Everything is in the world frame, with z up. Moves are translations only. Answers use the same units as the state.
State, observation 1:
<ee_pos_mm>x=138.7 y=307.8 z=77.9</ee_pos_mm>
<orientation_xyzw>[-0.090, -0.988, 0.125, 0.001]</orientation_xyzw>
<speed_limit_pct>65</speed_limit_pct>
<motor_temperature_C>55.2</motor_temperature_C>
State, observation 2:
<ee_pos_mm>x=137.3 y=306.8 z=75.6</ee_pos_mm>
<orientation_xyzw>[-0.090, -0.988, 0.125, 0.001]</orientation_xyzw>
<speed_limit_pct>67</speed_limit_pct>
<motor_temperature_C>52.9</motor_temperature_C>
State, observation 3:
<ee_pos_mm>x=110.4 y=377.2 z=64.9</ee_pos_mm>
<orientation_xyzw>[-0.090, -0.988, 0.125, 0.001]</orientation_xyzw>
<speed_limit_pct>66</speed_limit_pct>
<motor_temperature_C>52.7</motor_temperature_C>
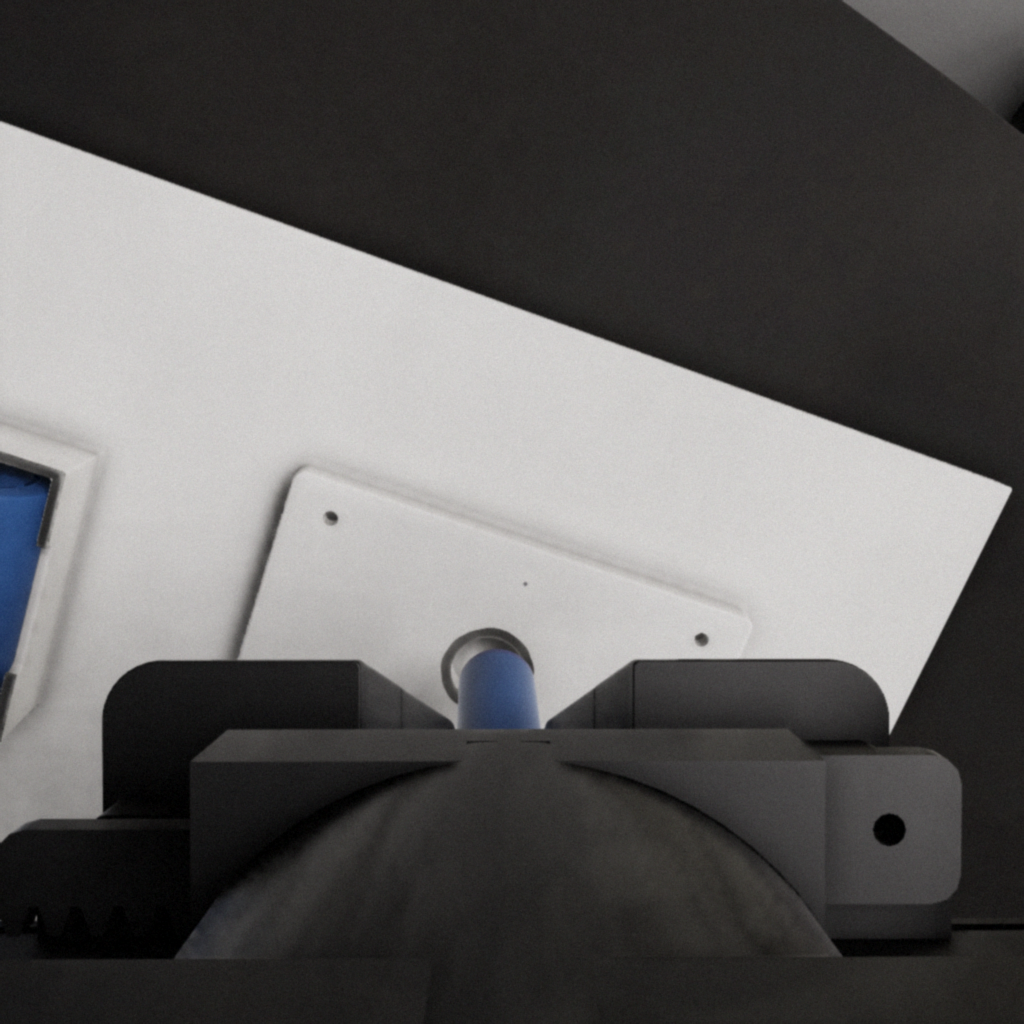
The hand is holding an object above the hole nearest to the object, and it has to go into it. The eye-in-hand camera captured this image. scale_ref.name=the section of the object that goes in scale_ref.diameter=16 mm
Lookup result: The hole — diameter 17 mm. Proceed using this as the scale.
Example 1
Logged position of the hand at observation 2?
x=137.3 y=306.8 z=75.6

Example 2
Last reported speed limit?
66%
